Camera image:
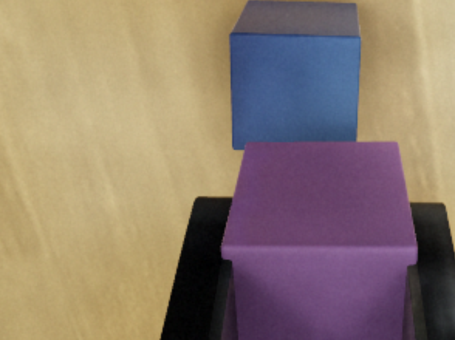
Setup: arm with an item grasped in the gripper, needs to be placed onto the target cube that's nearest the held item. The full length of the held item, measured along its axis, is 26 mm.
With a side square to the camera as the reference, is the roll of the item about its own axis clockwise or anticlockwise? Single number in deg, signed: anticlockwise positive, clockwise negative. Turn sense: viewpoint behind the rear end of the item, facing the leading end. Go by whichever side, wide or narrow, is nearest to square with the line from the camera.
+2
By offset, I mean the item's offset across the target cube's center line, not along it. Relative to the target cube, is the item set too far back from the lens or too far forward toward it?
Too far back from the lens, 11.3 mm.
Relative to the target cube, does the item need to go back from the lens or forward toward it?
Forward toward the lens, 11.3 mm.
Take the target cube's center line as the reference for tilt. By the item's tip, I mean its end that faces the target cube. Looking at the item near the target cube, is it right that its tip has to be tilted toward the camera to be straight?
No
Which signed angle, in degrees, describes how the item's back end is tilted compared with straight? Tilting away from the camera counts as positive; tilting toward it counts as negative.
+4°
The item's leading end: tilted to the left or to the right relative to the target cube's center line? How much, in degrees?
left, 1 degree
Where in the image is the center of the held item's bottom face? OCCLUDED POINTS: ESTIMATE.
(322, 202)
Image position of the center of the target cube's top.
(294, 96)
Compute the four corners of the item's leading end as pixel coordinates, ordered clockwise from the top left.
(245, 140), (398, 139), (393, 259), (254, 259)
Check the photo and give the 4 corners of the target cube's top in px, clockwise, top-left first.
(228, 32), (362, 36), (356, 156), (230, 151)
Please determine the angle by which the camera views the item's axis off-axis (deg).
38 degrees
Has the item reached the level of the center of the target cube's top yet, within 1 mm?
no
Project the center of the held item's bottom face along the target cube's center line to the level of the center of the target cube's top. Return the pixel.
(324, 149)
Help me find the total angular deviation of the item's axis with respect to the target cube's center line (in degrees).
4 degrees
